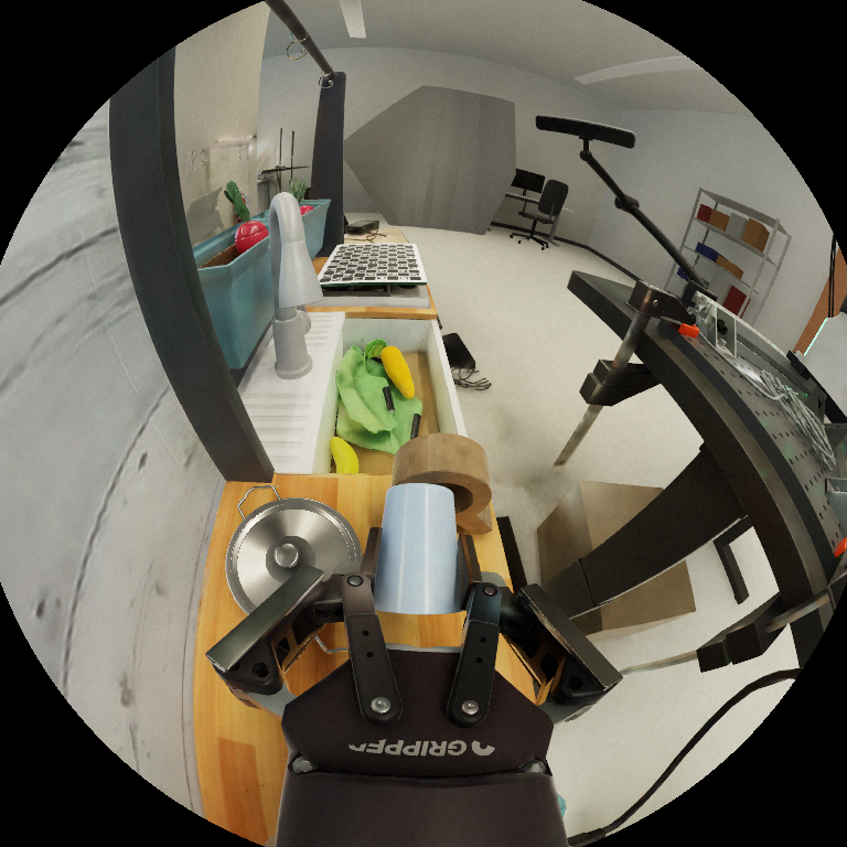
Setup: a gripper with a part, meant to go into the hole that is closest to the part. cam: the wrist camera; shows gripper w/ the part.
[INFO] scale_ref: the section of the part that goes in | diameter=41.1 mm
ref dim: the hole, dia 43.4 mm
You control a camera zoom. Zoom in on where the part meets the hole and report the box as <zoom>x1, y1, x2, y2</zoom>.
<zoom>300, 400, 570, 670</zoom>
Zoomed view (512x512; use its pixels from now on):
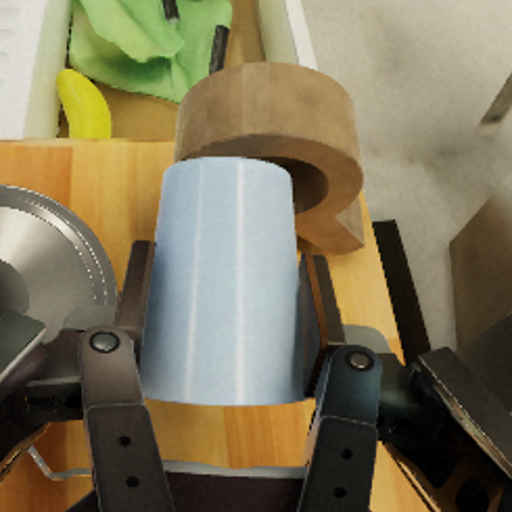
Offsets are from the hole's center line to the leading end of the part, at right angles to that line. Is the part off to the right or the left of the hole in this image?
The left
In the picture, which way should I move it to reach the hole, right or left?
right
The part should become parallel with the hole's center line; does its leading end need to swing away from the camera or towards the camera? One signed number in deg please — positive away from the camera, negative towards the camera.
+15
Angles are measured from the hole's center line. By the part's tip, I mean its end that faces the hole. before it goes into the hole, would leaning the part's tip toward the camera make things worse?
yes
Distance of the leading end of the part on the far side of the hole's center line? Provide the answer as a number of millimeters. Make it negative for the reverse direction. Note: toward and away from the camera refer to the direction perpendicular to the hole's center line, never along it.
-28.5
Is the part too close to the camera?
Yes.
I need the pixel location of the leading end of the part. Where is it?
(227, 175)
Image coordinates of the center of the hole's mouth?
(267, 190)
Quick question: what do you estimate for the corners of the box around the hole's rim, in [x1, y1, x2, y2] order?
[205, 156, 329, 218]
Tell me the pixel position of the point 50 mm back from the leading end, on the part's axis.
(222, 343)
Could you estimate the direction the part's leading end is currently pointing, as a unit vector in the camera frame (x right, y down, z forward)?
[0.02, -0.87, 0.49]
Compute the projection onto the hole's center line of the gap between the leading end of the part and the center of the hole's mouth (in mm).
11.4 mm
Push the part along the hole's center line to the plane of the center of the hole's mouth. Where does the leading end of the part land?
(228, 143)
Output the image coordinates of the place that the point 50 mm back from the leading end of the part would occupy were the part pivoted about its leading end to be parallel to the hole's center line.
(222, 336)
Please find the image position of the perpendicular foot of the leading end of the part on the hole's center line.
(267, 218)
